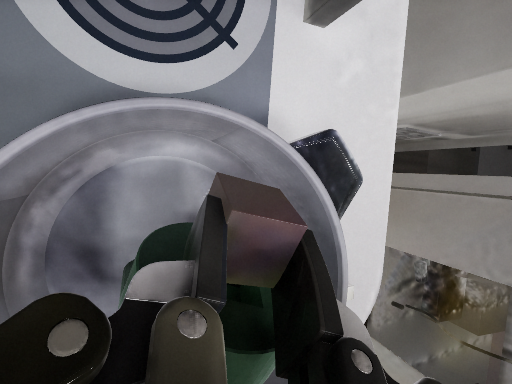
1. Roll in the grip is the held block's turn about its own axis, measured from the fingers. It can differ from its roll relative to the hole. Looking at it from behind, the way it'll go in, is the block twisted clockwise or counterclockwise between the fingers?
counterclockwise
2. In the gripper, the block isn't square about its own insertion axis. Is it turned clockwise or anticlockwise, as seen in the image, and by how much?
anticlockwise, 10°
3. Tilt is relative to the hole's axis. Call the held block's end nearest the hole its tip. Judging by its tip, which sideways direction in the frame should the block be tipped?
Left
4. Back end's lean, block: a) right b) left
b
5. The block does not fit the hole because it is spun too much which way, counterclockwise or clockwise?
counterclockwise
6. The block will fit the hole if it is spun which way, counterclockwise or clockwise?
clockwise
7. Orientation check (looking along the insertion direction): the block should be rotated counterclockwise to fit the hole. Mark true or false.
False
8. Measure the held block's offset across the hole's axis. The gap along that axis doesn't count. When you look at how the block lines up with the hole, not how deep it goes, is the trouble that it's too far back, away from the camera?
No
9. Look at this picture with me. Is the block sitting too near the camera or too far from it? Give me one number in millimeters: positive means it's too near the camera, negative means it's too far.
+2 mm
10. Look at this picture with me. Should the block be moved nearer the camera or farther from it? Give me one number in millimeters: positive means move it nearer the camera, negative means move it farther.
-2 mm
